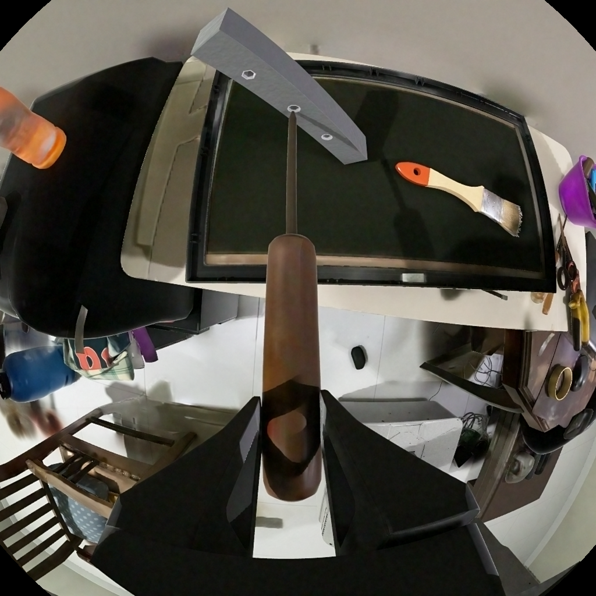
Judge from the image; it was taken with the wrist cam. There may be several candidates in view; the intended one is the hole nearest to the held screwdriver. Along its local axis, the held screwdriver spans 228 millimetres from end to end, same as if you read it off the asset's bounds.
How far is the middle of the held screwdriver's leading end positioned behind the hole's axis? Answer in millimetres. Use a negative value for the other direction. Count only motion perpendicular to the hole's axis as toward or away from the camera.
1.5
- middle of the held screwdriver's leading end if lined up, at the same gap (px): [293, 110]
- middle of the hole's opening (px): [294, 108]
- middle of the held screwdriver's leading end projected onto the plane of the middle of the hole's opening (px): [292, 110]
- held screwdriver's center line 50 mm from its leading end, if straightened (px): [290, 170]
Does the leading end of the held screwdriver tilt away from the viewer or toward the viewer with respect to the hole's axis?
away
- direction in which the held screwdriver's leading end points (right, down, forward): [0.00, -0.97, 0.26]
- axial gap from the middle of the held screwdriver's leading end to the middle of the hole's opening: 2.0 mm
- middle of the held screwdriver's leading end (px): [292, 112]
